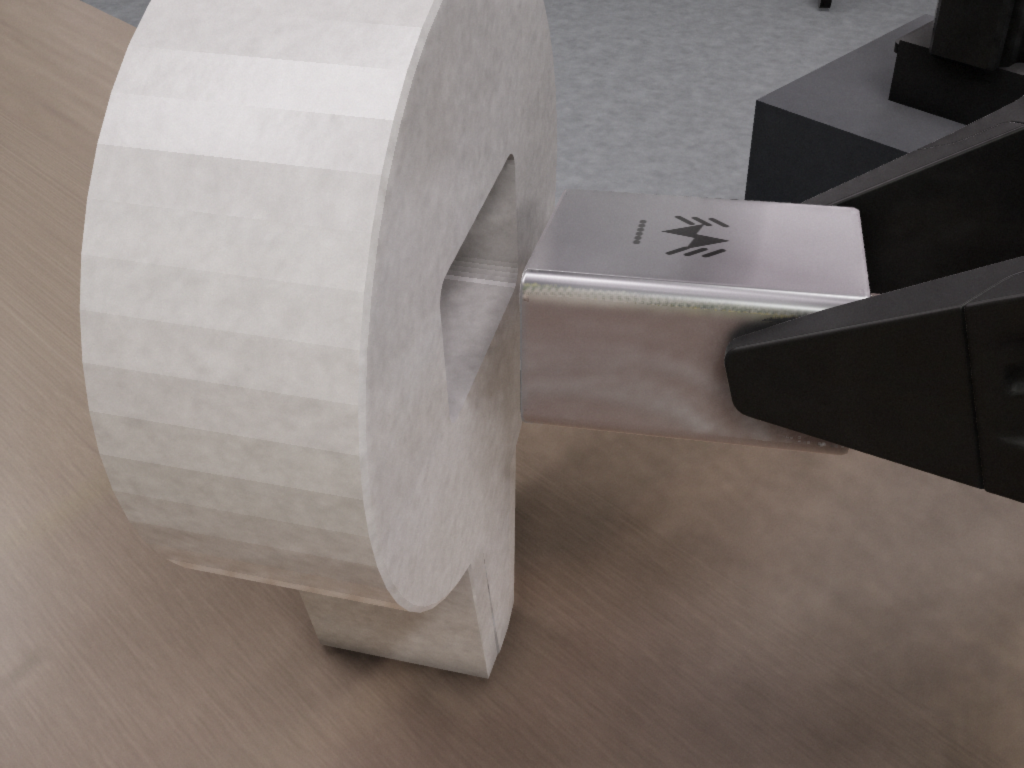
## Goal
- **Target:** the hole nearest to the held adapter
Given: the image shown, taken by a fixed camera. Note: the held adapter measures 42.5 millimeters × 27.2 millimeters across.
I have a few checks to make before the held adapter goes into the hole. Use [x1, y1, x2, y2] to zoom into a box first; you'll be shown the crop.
[230, 80, 820, 670]
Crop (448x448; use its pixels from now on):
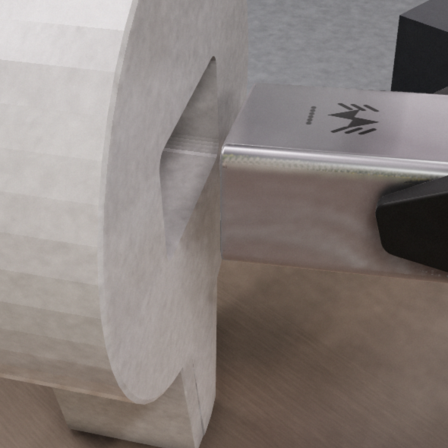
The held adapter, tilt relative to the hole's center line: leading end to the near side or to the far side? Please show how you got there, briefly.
If it were straight, the held adapter would be seen about 79° from end-on
It's seen about 80° from end-on
Its back end leans 80 - 79 = 1° to the far side, so its leading end points to the near side
Final answer: Near side
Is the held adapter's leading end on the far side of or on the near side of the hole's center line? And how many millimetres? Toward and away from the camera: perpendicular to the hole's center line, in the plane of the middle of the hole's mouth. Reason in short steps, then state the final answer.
Leading end at (237, 166), hole at (192, 154)
Gap along the axis ≈ 10.0 mm
Pushed straight in, it lands at (195, 161)
Its miss has a component of 3.2 px to the far side
Scale that way ≈ 1.09 px/mm
Offset = 3.2 / 1.09 = 2.9 mm
Final answer: 2.9 mm to the far side
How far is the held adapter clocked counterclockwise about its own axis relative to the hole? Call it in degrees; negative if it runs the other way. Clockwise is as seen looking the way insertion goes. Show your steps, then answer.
Across its leading end, its midline runs from (237, 219) to (237, 110)
Matched to the hole, that would run from (239, 213) to (235, 115)
So it's rolled about 11° clockwise
Final answer: -11
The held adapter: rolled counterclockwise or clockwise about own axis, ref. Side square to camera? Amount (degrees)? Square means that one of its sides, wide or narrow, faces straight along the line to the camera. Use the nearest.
26° counterclockwise
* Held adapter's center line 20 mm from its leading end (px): (326, 174)
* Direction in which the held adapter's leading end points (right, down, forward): [-0.98, -0.10, 0.19]
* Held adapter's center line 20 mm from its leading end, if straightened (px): (325, 178)
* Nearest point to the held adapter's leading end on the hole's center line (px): (235, 160)
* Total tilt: 3°
